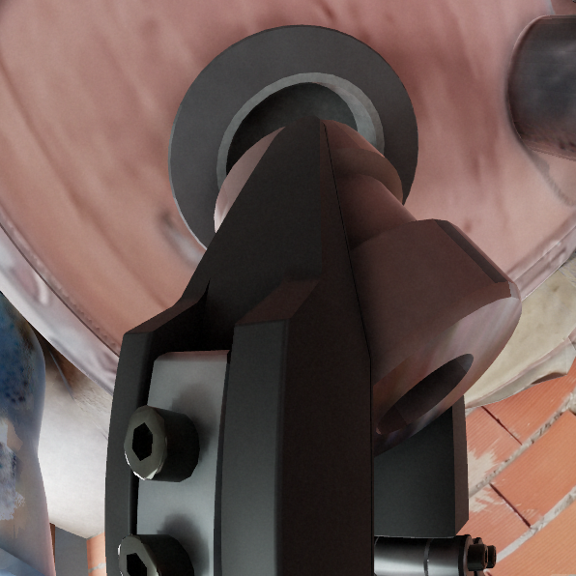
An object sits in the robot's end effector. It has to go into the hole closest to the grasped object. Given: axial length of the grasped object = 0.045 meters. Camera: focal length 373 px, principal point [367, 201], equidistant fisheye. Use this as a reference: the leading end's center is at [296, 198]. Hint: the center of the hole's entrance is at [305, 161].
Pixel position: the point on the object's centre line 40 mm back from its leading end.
[427, 353]
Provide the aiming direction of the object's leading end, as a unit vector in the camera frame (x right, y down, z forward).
[-0.54, -0.51, 0.67]
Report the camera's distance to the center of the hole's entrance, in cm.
8.4 cm
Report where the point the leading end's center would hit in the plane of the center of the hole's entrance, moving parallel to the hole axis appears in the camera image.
[283, 184]
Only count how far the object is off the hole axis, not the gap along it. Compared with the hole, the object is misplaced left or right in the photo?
Left
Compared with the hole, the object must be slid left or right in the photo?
Right
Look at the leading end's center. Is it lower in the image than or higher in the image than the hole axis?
Lower
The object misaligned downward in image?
Yes
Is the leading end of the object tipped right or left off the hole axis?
Left
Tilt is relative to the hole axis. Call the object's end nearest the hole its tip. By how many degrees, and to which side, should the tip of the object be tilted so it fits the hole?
8° to the right
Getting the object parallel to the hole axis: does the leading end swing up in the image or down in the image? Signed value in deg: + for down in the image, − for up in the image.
+15
